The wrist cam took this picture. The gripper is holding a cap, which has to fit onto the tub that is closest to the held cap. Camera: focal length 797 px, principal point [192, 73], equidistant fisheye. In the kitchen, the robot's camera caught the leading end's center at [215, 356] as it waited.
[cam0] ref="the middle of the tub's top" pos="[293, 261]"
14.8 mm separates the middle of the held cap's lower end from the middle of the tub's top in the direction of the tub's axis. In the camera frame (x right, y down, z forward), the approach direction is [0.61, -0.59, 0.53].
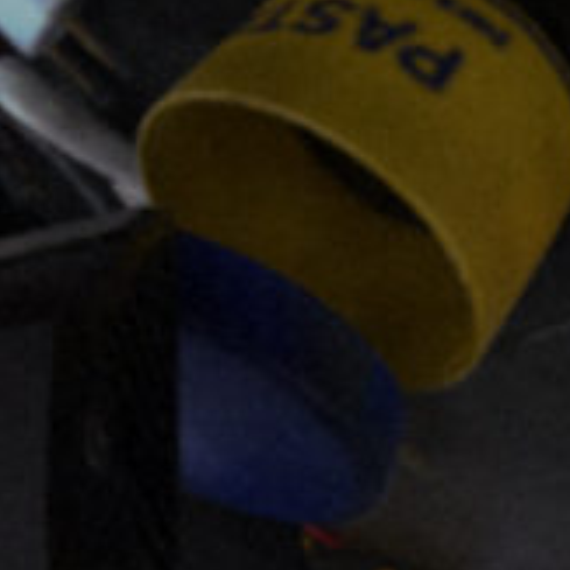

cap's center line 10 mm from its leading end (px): [187, 404]
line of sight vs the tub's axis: 63°
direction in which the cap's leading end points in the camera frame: [0.46, -0.59, 0.66]
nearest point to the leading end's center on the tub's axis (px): [238, 330]
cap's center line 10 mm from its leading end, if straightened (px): [178, 400]
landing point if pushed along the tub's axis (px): [266, 294]
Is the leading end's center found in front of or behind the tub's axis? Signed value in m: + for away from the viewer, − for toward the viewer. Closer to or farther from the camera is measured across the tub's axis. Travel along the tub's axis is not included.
+0.0165
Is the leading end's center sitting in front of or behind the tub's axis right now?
behind
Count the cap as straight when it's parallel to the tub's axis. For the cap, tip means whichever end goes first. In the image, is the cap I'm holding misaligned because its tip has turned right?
No
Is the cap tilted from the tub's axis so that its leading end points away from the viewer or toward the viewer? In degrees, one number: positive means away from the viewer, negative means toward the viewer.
+7
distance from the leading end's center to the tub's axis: 0.0165 m
